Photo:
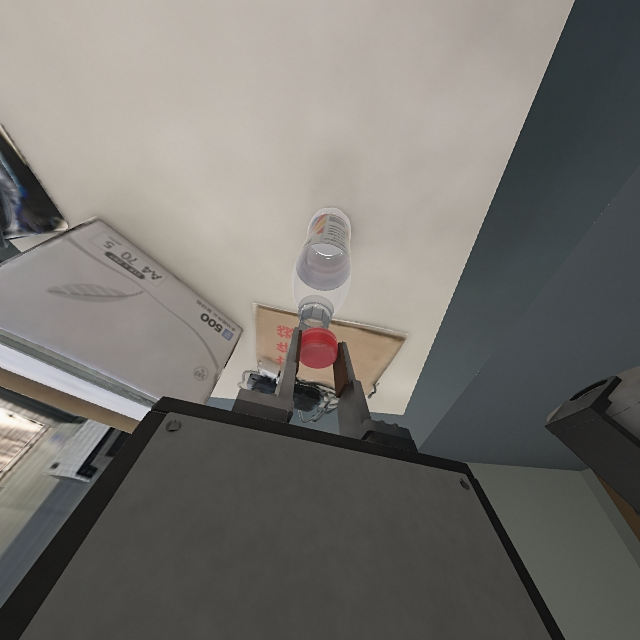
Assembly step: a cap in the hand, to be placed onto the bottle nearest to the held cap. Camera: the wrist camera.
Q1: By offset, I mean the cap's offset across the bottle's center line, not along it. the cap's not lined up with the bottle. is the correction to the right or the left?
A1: to the left
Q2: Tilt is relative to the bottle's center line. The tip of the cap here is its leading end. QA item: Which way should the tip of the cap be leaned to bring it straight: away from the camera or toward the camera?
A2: The tip should be leaned 4.8° toward the camera.
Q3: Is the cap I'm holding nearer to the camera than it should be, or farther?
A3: It's farther than it should be.
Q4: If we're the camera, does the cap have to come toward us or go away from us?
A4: toward us
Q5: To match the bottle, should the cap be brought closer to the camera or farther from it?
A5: Closer
